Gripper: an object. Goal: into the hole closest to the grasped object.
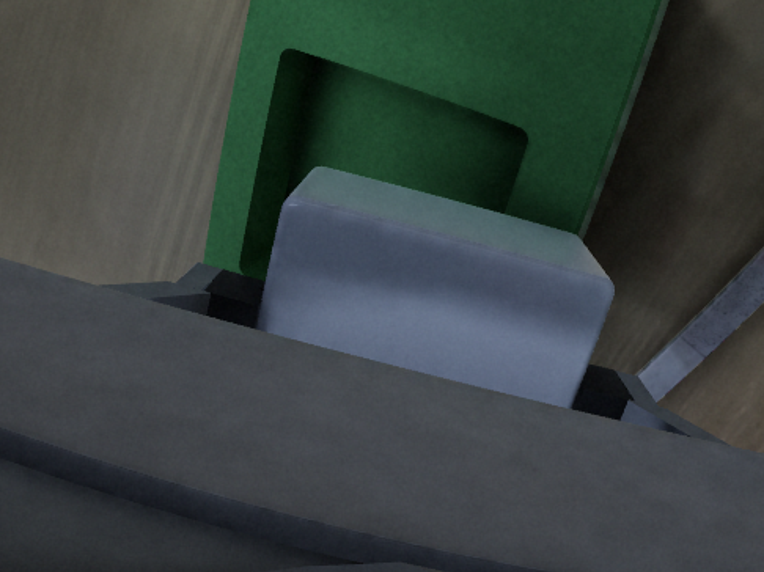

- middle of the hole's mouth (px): (367, 208)
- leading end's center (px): (413, 327)
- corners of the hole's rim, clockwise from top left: (282, 45), (531, 131), (450, 368), (237, 272)
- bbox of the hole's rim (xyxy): [237, 45, 531, 368]
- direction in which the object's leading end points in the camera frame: [0.06, -0.32, 0.95]
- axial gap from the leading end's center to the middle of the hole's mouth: 13.4 mm
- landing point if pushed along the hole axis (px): (435, 303)
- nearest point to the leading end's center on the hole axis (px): (341, 226)
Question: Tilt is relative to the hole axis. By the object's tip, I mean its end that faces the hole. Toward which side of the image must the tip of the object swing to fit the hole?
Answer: Right
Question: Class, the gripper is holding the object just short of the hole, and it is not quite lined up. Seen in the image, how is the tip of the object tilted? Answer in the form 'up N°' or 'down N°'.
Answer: down 4°
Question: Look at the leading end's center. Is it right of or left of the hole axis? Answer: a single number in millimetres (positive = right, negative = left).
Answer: +16.0
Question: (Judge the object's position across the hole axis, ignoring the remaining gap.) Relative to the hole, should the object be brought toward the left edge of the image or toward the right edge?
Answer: It should be brought toward the left edge.
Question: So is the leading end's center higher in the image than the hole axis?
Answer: no
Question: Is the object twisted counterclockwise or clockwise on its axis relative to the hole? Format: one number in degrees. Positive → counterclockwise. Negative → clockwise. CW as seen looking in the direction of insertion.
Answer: +2
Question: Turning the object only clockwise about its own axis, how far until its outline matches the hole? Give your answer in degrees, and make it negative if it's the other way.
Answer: +2
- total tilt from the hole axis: 20°
